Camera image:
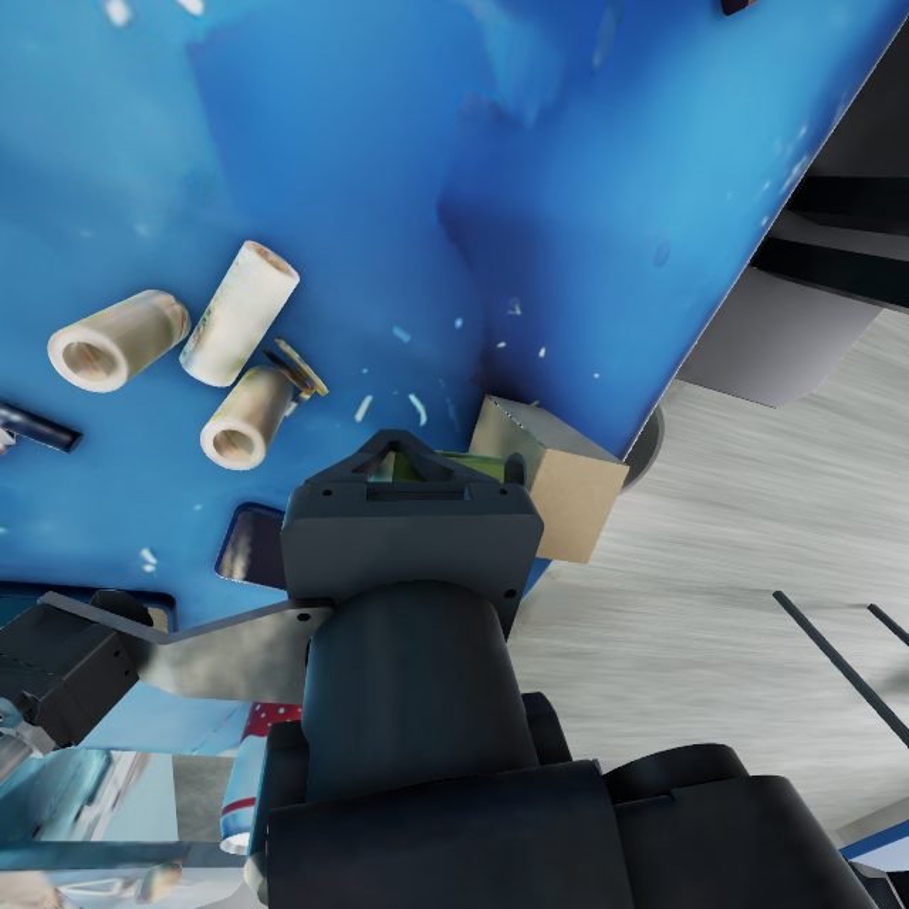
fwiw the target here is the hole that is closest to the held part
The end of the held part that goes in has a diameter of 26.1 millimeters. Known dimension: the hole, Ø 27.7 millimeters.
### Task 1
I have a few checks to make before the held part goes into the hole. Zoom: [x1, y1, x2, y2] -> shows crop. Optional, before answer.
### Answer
[300, 390, 560, 650]
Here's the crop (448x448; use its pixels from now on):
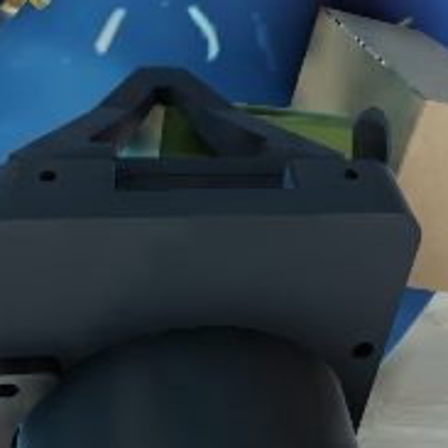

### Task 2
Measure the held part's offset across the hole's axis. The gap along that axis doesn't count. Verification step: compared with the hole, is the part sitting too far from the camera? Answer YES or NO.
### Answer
YES

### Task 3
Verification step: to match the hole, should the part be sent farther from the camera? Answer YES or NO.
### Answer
NO

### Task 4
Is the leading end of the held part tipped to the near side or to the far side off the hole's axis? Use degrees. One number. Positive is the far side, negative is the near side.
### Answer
-13

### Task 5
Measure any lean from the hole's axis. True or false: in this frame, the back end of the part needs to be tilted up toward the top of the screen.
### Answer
True

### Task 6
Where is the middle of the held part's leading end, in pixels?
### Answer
(343, 160)

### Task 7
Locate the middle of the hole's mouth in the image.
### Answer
(363, 164)

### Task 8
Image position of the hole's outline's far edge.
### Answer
(344, 160)

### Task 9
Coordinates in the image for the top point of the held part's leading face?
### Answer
(347, 114)

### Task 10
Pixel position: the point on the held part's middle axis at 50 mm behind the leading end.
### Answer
(164, 142)
